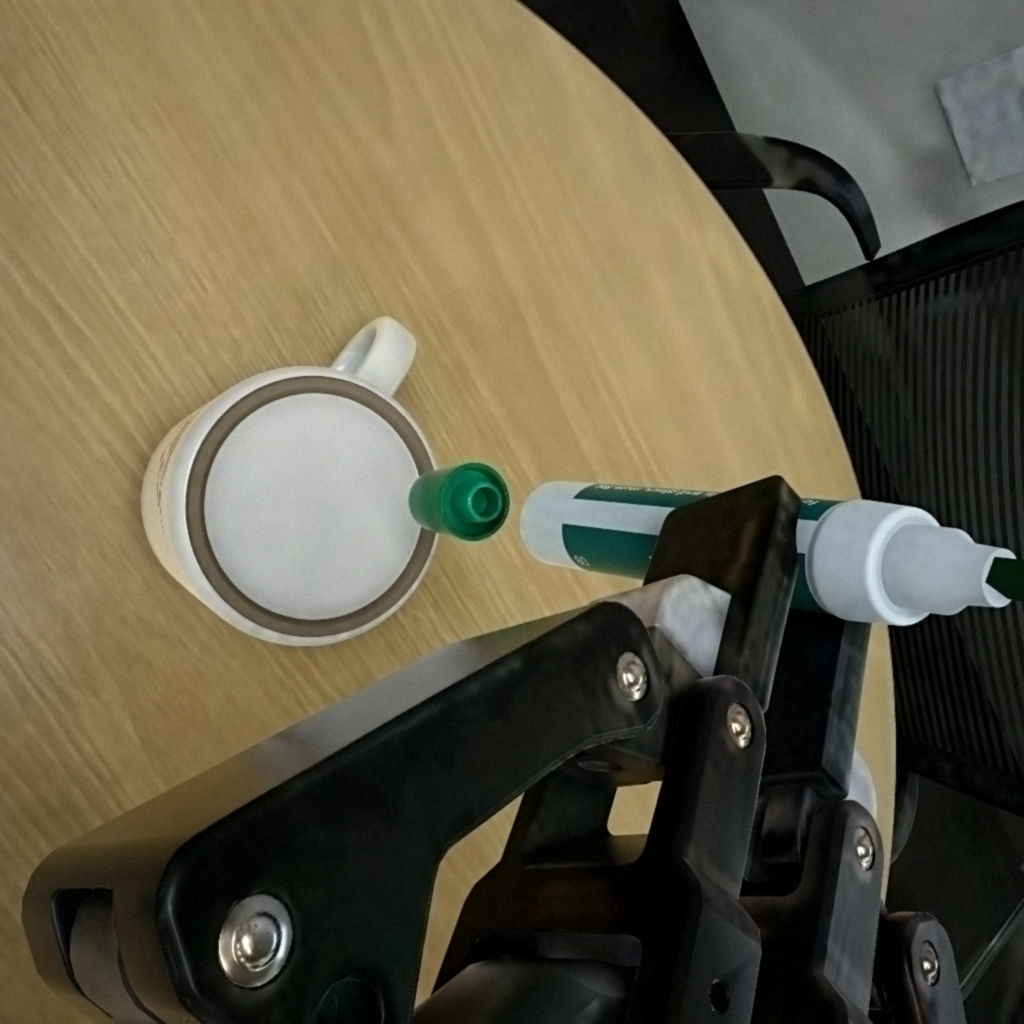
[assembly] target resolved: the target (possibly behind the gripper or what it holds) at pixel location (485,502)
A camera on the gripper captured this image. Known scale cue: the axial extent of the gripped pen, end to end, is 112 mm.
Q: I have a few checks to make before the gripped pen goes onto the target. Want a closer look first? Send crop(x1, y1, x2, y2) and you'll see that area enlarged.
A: crop(410, 430, 650, 670)
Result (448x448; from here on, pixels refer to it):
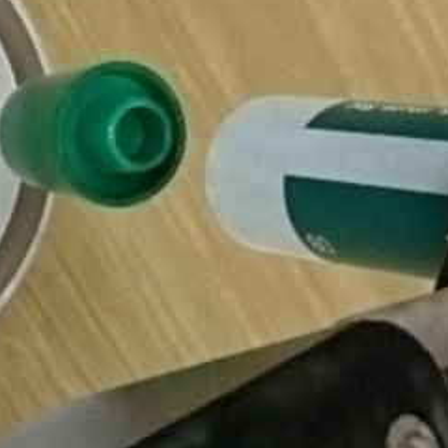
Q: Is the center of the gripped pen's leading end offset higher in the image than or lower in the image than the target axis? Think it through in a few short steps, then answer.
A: Leading end at (270, 172), target at (141, 135)
Gap along the axis ≈ 21.2 mm
Pushed straight on, it lands at (182, 167)
Its miss has a component of 30.1 px down in the image
Scale that way ≈ 7.92 px/mm
Offset = 30.1 / 7.92 = 3.8 mm
So: lower
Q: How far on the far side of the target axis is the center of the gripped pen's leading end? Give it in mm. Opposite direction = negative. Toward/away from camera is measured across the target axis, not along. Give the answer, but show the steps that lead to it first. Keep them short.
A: Leading end at (270, 172), target at (141, 135)
Gap along the axis ≈ 21.2 mm
Pushed straight on, it lands at (182, 167)
Its miss has a component of 43.1 px away from the camera
Scale that way ≈ 6.98 px/mm
Offset = 43.1 / 6.98 = 6.2 mm
So: 6.2
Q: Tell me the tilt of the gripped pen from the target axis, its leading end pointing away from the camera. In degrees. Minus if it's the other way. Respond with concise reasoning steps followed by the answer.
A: If it were straight, the gripped pen would be seen about 32° from end-on
It's seen about 31° from end-on
Its tail end leans 32 - 31 = 1° toward the camera, so its leading end points away from the camera
So: 1
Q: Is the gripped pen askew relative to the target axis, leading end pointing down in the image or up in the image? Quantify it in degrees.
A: 2 deg up
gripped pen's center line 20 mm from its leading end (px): (365, 184)
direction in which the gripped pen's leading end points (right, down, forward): [-0.47, -0.05, 0.88]
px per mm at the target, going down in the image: 8.0
